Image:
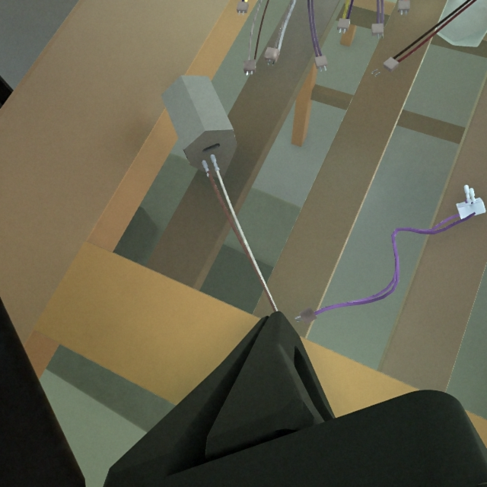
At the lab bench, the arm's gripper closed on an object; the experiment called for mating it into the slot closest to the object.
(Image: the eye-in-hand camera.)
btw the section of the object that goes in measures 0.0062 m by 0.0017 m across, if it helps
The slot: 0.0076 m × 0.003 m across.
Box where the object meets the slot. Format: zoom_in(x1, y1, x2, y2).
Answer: zoom_in(150, 120, 260, 230)
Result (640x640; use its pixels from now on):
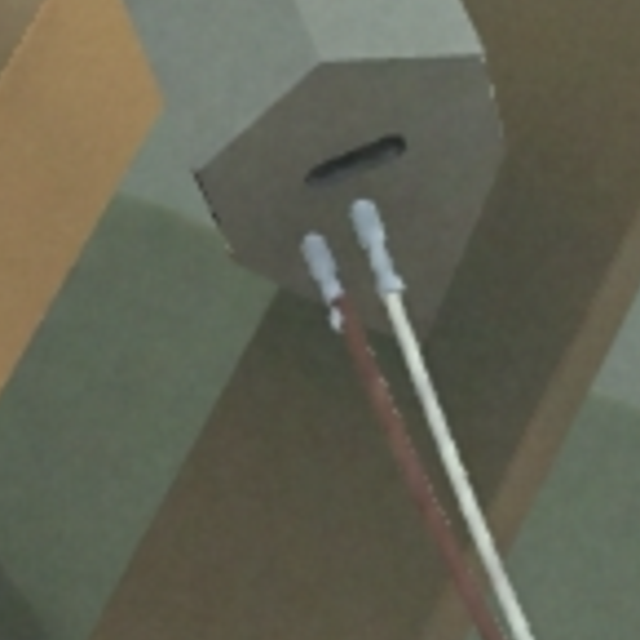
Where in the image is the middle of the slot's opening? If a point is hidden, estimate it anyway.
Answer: (356, 162)
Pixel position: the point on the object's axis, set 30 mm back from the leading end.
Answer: (491, 594)
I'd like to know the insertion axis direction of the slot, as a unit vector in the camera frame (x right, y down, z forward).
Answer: [-0.37, -0.85, 0.37]
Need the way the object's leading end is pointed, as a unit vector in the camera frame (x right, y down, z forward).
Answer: [-0.37, -0.88, 0.29]
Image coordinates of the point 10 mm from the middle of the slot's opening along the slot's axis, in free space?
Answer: (405, 276)
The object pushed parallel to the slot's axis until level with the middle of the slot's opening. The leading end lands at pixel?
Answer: (317, 179)
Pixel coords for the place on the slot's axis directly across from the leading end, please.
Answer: (373, 202)
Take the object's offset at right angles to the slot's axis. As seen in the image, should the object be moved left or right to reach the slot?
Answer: Right
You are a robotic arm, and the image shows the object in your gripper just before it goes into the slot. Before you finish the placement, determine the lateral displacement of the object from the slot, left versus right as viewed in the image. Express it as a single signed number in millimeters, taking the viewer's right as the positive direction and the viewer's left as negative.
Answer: -3.0 mm
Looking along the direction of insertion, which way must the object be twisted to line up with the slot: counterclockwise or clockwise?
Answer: clockwise
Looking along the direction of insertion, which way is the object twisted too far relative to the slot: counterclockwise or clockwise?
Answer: counterclockwise
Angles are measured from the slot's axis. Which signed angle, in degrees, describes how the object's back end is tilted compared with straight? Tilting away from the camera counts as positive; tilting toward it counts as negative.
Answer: +4°
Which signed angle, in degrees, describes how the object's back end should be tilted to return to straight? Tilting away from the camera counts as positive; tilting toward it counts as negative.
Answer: -4°
